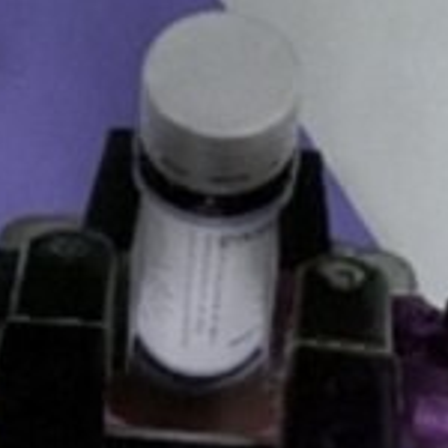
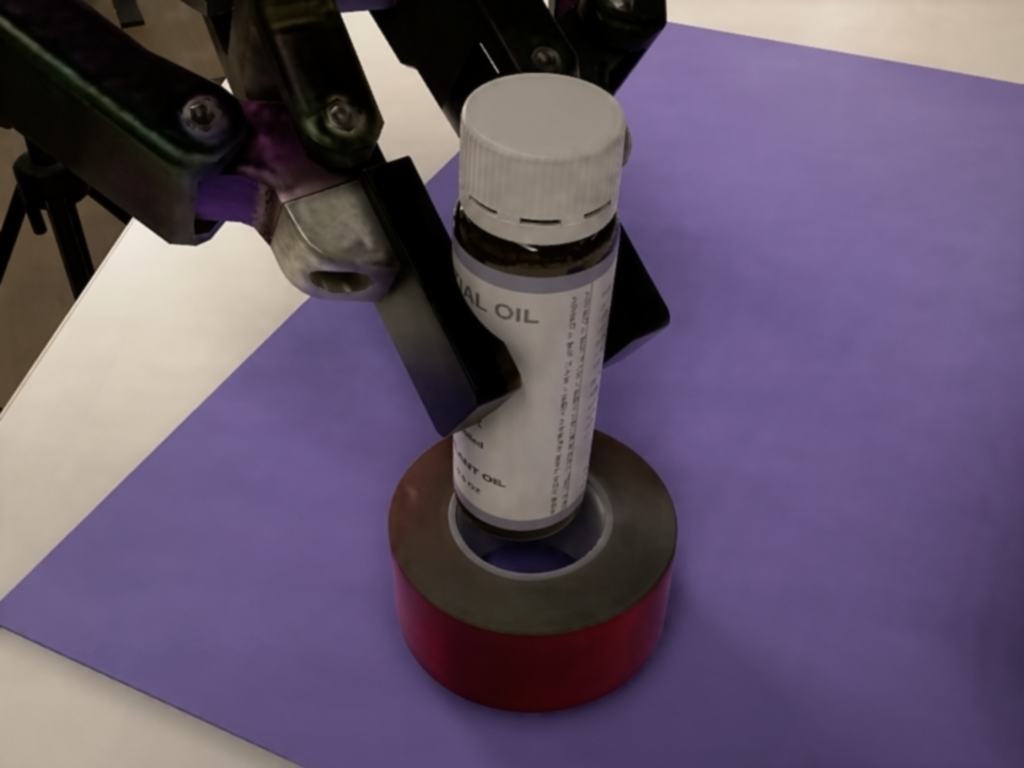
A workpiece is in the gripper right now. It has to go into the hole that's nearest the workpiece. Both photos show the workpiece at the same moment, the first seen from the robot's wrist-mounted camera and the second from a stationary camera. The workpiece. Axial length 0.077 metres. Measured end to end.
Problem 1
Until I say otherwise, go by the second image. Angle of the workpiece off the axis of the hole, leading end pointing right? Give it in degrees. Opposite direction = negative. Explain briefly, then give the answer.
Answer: Leading end at (518,491)
50 mm back along its center line: (533,274)
If it were straight, that would be at (521,262)
The difference has a component of 12.3 px right
At about 6.8 px/mm, that's 12.3 / 6.8 = 1.8 mm
Its tail end leans asin(1.8 / 50) = 2° that way, so its leading end points left
Answer: -2
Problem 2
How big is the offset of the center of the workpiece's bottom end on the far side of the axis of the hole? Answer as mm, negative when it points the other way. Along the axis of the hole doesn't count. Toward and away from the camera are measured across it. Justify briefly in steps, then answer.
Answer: The second image: leading end at (518,491), hole at (529,512)
The first image: leading end at (199,325), hole at (200,314)
Let g be the gap along the axis, d the offset away from the second image's camera, and s the offset to the right in the second image
s ≈ -1.9 mm
In the second image it looks 3.7 mm out along the axis: 0.66 g + 0.75 d + 0.01 s = 3.7
In the first image it looks -2.1 mm out along the axis: 0.38 g - 0.77 d + 0.52 s = -2.1
Solving: g = 2.6 mm, d = 2.7 mm
Answer: 2.7
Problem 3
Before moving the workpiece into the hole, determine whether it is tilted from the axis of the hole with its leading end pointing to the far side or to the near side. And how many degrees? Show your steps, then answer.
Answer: If it were straight, the workpiece would be seen about 42° from end-on
It's seen about 39° from end-on
Its tail end leans 42 - 39 = 3° to the near side, so its leading end points to the far side
Answer: 3° to the far side
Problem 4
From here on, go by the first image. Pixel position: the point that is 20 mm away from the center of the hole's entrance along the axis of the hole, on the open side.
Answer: (204,270)
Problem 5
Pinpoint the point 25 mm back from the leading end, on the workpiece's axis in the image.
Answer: (205,261)
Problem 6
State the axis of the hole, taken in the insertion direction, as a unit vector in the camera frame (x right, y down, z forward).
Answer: [-0.07, 0.58, 0.82]
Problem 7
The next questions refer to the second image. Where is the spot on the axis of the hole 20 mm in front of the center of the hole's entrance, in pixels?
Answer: (530,432)
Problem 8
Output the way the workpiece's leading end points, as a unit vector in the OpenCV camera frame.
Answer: [-0.04, 0.71, 0.71]
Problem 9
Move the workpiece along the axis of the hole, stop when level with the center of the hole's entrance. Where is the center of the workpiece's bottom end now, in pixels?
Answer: (518,501)
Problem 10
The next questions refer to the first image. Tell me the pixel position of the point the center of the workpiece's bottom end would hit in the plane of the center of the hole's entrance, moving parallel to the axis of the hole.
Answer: (199,330)
